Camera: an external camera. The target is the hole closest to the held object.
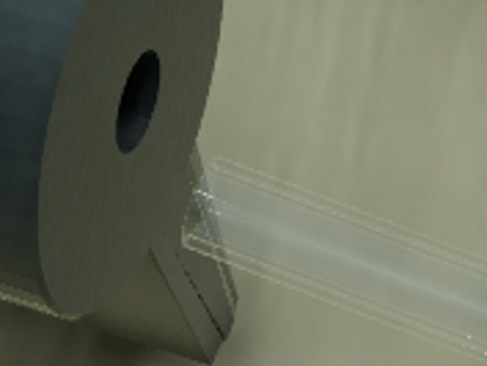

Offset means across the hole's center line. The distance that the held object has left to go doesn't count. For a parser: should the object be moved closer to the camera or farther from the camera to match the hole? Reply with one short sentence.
It should be moved farther from the camera.
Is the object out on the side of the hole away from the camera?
No
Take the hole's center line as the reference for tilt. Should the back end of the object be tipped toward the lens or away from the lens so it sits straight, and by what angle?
Toward the lens, 6°
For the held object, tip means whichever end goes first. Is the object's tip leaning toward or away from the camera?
It's leaning toward the camera.
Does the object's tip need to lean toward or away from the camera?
It needs to lean away from the camera.
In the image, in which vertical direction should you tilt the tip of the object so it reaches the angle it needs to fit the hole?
Down
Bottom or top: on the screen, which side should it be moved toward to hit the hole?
top
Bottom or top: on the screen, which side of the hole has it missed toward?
bottom
